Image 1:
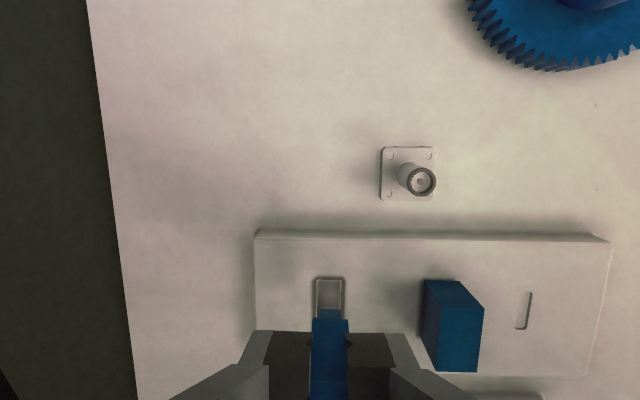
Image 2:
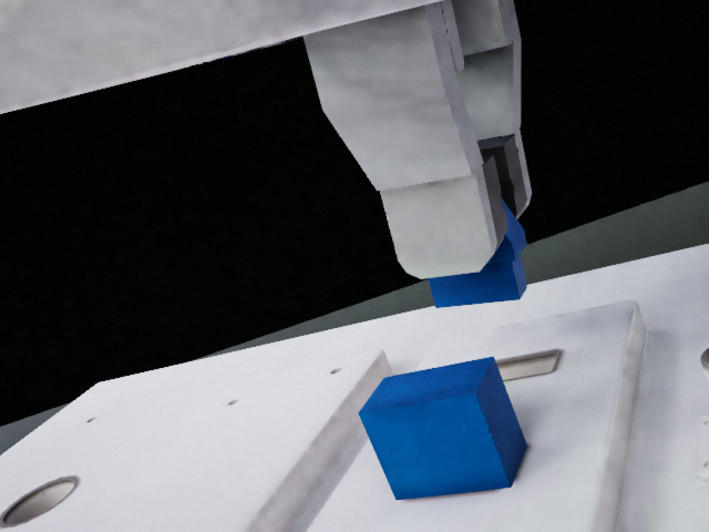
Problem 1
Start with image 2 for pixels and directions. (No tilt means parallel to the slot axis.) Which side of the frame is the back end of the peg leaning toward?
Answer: Right
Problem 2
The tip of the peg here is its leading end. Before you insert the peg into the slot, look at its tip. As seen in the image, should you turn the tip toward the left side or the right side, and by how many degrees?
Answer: The right side, 7 degrees
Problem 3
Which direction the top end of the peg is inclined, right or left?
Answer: It is inclined to the right.
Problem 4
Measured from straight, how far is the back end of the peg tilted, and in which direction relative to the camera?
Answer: 2°, toward the camera
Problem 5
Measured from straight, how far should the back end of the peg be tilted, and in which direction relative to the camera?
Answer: 2°, away from the camera
